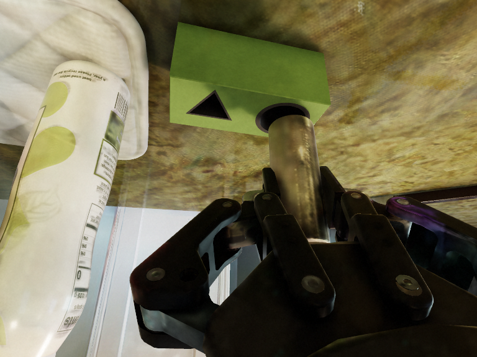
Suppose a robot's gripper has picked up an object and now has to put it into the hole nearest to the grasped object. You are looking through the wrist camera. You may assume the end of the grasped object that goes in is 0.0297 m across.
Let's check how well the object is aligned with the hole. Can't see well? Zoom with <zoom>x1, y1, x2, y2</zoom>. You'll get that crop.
<zoom>190, 20, 400, 230</zoom>
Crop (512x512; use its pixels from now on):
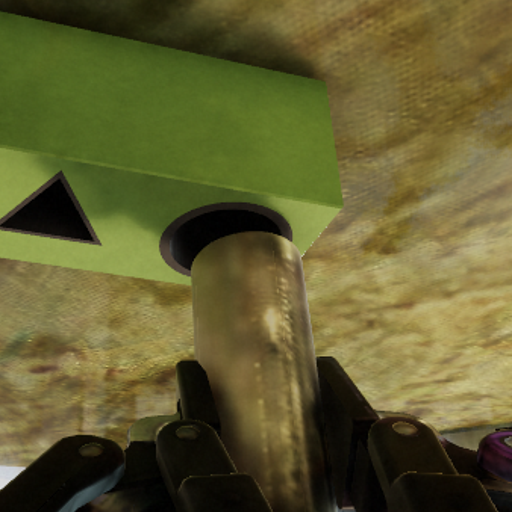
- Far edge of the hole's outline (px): [227, 275]
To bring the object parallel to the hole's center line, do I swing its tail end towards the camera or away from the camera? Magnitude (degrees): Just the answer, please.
Away, 4 deg
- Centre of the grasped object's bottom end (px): [245, 266]
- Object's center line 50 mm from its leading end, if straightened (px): [256, 438]
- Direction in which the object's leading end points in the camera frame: [0.01, -0.88, 0.47]
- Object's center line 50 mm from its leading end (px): [261, 432]
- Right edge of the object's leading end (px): [301, 260]
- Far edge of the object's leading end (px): [246, 297]
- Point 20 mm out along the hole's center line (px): [228, 306]
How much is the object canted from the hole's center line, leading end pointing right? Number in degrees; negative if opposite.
-1
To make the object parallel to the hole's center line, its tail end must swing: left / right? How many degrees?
Left, 1 deg
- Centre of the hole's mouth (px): [225, 244]
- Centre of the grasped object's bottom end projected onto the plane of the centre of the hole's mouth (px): [243, 242]
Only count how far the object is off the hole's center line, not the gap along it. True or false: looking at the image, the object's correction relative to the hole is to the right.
False
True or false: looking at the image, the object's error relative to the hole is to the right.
True
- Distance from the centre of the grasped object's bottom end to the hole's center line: 5.2 mm
